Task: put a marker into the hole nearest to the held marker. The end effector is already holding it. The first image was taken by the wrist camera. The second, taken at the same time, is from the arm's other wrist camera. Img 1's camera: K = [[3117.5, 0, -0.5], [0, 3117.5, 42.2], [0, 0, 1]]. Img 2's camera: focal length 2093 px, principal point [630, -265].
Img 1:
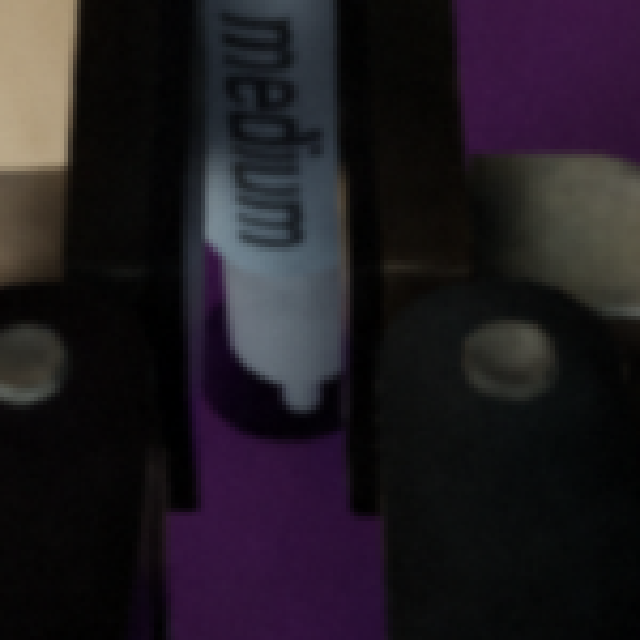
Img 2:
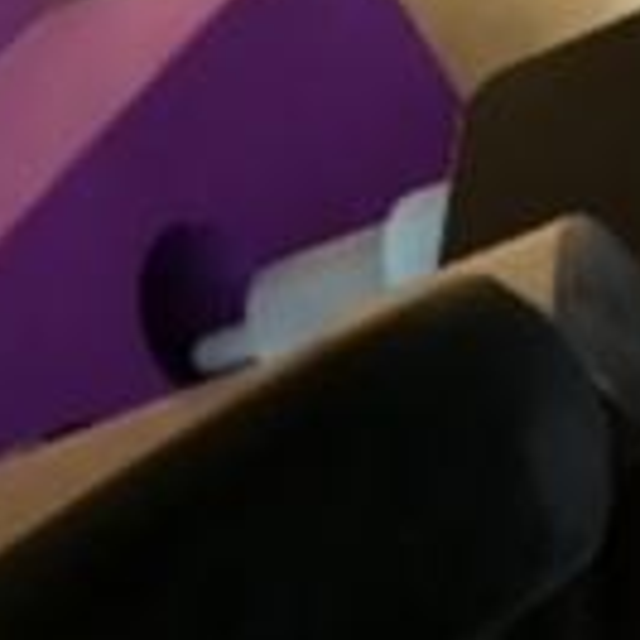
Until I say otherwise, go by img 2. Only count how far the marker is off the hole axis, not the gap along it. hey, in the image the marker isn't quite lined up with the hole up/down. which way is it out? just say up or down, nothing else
down

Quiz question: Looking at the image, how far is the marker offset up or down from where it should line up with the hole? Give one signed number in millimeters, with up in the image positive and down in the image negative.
-3 mm

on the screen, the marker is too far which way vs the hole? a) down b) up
a

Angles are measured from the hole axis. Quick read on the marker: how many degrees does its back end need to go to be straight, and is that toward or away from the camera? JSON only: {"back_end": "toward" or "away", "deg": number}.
{"back_end": "toward", "deg": 4}

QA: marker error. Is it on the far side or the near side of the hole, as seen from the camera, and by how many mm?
Near side, 2 mm
